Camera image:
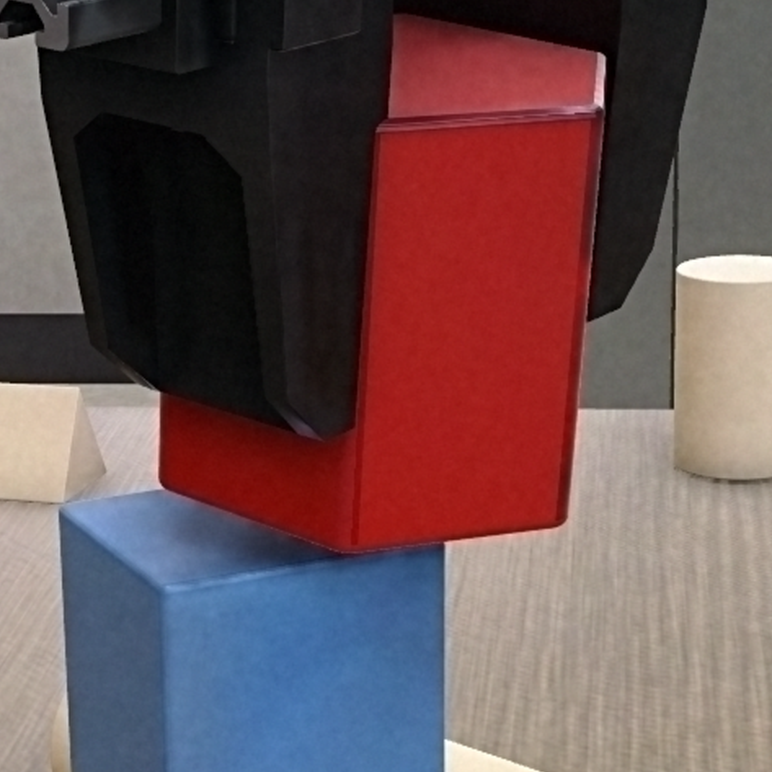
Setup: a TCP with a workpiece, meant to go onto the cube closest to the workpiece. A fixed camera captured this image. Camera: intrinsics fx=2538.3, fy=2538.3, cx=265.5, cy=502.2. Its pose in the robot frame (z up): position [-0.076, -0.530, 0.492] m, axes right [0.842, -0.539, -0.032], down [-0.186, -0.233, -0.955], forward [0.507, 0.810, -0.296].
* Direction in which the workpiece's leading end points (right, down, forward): [-0.04, 0.92, 0.40]
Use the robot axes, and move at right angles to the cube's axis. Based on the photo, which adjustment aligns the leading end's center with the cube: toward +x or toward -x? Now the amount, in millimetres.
-x, 10.1 mm
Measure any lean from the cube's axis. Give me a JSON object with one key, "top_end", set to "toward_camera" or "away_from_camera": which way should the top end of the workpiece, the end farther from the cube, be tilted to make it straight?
{"top_end": "away_from_camera"}
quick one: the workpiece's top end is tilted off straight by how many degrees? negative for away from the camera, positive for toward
+6°
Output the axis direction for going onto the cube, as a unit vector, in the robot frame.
[0.00, 0.00, -1.00]
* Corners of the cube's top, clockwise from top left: x=52, y=503, x=320, y=460, x=451, y=534, x=160, y=585
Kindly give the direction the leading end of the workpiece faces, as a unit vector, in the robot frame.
[0.00, 0.13, -0.99]
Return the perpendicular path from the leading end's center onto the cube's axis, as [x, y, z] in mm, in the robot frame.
[-10.1, 7.8, 0.0]
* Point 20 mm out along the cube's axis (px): x=239, y=324
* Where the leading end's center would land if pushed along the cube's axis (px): x=373, y=518
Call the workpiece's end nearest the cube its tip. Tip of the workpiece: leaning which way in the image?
Left
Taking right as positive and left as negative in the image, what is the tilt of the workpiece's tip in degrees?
-4°
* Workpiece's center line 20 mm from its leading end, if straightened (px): x=368, y=266
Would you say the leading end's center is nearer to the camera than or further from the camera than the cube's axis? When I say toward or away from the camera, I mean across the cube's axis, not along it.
Nearer
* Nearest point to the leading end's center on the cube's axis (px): x=244, y=465
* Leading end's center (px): x=372, y=464
